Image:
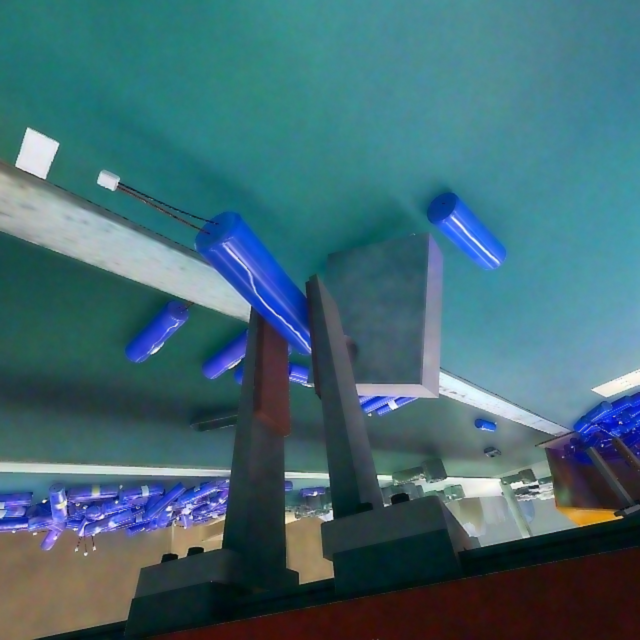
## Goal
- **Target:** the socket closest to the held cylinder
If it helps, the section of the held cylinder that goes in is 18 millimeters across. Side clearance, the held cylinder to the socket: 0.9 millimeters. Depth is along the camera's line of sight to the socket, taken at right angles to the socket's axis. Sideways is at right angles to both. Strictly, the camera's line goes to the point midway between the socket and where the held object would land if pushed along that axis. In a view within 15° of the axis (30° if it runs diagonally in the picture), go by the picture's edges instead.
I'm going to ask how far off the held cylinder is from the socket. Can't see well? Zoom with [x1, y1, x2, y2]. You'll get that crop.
[200, 200, 410, 410]
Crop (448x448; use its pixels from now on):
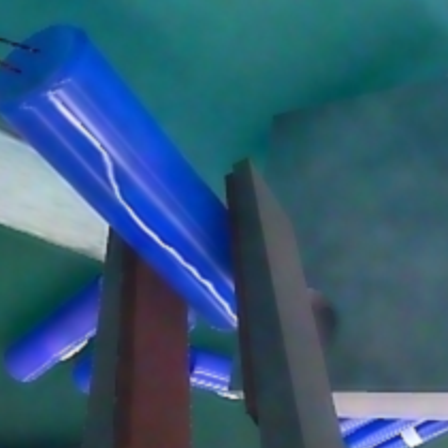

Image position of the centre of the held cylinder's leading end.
(241, 295)

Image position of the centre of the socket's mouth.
(299, 327)

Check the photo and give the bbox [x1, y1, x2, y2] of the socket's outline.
[263, 288, 336, 368]

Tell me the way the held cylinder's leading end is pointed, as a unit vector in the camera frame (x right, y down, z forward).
[0.46, 0.56, 0.69]

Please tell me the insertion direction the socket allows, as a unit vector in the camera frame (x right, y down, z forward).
[0.54, 0.38, 0.75]

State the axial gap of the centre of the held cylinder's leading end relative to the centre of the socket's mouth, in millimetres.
26.7

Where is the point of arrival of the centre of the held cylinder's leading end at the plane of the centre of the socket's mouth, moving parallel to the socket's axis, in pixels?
(304, 335)

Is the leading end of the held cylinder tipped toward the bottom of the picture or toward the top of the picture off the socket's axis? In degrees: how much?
11° down

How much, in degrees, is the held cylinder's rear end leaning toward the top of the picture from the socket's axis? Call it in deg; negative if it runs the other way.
11

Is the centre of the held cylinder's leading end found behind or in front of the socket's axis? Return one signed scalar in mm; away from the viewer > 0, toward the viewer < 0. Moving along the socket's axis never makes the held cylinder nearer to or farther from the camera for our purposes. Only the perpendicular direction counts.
-2.4

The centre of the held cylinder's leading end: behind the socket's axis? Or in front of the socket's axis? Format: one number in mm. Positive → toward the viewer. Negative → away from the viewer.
2.4
